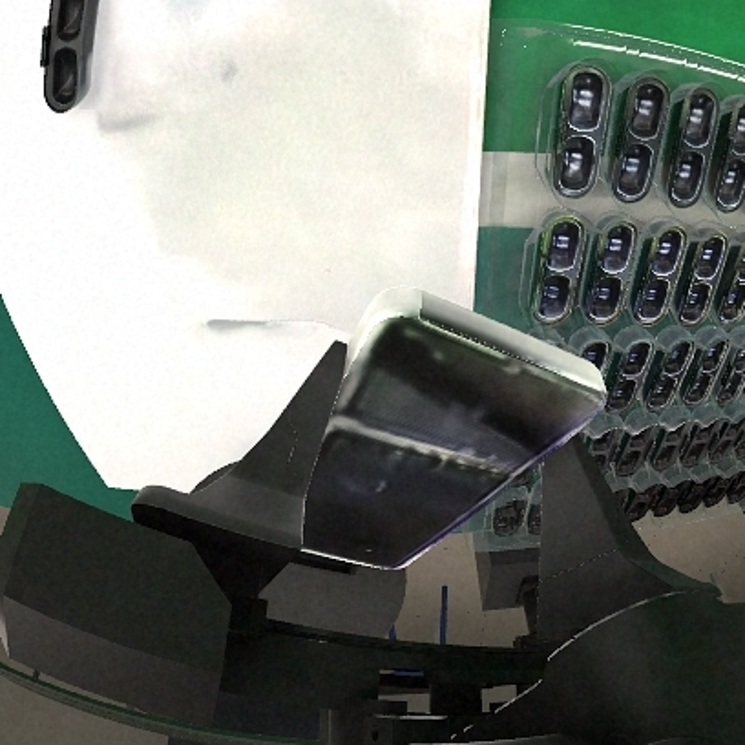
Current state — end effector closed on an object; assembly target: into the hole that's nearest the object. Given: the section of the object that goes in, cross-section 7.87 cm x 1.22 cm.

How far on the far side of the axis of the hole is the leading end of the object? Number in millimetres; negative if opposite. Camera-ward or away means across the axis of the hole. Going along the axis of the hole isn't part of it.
-6

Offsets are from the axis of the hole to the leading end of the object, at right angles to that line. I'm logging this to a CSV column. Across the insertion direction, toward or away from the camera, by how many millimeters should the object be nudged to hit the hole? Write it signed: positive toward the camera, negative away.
-6

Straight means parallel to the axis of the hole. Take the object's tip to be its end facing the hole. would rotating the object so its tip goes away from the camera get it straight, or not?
no

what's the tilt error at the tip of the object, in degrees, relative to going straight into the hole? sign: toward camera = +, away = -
-6.0°

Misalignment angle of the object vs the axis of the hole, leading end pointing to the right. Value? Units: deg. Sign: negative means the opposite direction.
-5.4

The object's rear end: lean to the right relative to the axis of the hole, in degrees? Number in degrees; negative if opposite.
5.4

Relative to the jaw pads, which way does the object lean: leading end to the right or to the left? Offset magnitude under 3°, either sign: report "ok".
ok

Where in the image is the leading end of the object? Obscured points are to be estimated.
(331, 548)

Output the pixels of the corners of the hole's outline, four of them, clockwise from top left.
(229, 527), (357, 556), (356, 575), (224, 546)

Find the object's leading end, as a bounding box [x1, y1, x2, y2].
[266, 522, 391, 570]

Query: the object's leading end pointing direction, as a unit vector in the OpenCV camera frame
[-0.50, 0.64, 0.58]

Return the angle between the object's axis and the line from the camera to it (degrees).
25.5°

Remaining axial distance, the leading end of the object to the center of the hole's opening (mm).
35 mm

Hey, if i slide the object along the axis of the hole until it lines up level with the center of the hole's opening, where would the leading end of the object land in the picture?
(317, 574)
